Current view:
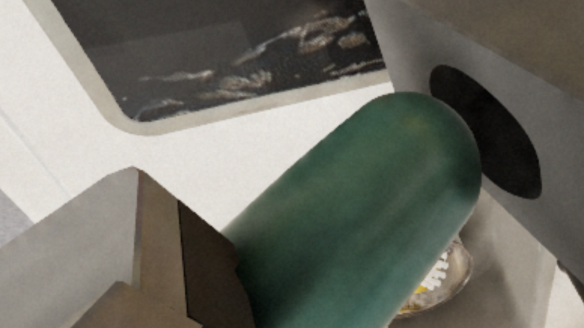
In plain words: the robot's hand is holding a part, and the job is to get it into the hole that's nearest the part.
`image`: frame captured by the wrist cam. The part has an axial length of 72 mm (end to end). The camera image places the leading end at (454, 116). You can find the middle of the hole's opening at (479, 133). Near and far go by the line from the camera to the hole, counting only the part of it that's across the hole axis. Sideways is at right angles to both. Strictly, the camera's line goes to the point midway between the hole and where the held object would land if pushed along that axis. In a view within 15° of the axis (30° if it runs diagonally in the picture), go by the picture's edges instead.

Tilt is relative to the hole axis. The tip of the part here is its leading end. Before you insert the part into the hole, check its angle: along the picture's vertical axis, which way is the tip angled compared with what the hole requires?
Up
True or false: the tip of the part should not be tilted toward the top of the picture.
True
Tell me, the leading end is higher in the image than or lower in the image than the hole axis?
higher
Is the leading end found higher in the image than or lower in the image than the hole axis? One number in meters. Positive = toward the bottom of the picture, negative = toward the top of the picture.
-0.0047
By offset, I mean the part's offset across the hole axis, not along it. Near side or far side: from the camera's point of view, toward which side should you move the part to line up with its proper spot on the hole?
Near side
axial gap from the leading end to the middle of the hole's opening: 0.0011 m
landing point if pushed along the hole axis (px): (459, 112)
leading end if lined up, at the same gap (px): (474, 137)
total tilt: 8.2°
